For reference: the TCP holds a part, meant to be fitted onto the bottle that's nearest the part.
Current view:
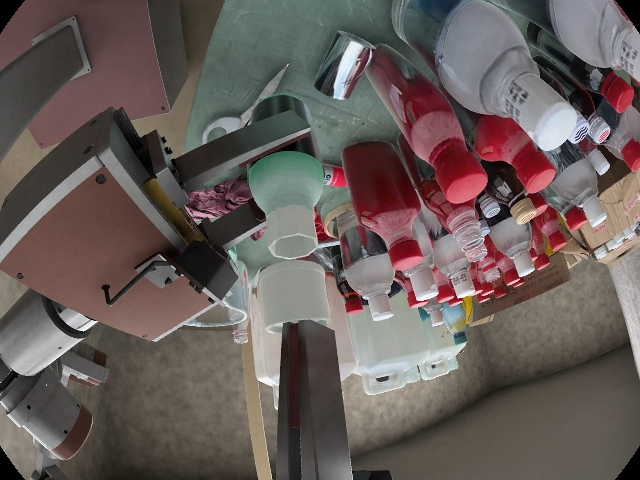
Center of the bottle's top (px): (293, 247)
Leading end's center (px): (291, 273)
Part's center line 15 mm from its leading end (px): (294, 303)
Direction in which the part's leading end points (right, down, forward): [-0.16, -0.85, 0.50]
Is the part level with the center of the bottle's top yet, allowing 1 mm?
No
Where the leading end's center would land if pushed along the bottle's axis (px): (288, 248)
